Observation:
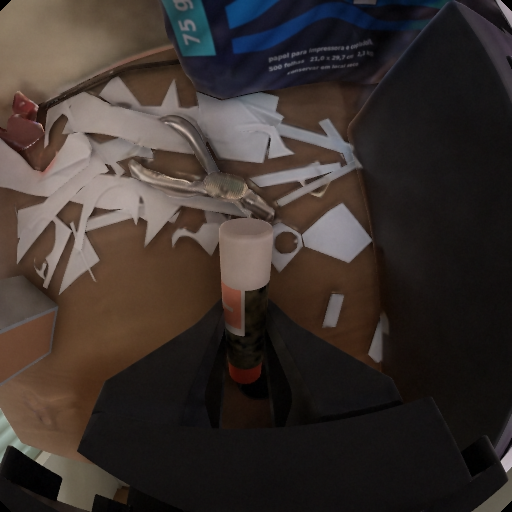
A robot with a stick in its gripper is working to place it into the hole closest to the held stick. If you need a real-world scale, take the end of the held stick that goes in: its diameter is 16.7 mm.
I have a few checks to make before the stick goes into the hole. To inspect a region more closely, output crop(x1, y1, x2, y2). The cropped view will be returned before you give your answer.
crop(180, 270, 350, 440)
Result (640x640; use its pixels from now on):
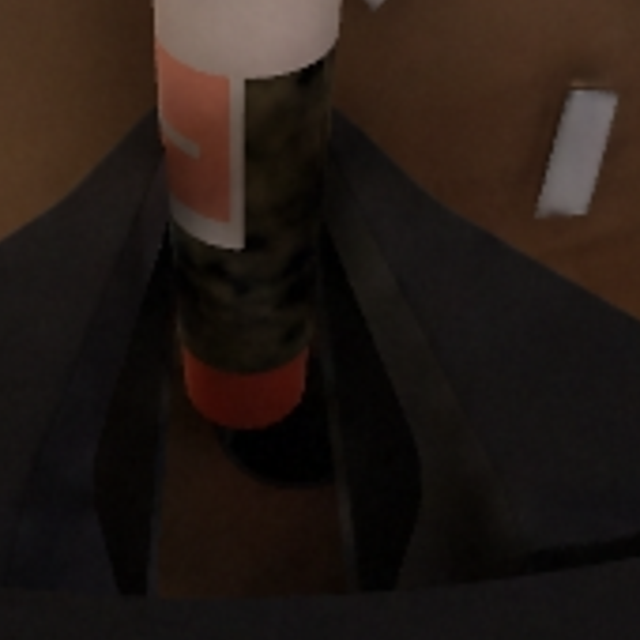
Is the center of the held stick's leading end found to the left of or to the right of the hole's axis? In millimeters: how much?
left, 7.3 mm
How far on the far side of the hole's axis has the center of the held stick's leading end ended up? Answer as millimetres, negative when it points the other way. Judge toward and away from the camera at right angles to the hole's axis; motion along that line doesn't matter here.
5.2
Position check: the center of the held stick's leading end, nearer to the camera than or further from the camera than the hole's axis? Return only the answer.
further
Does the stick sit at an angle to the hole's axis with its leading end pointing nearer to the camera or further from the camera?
nearer
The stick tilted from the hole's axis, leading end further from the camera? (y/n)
no
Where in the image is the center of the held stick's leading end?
(245, 383)
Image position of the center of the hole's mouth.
(295, 419)
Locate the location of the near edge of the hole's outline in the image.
(294, 483)
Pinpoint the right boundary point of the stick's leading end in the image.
(304, 385)
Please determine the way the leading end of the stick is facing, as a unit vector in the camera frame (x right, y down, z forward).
[-0.03, 0.88, 0.48]
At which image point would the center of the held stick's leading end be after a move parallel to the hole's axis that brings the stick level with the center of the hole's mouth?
(245, 386)
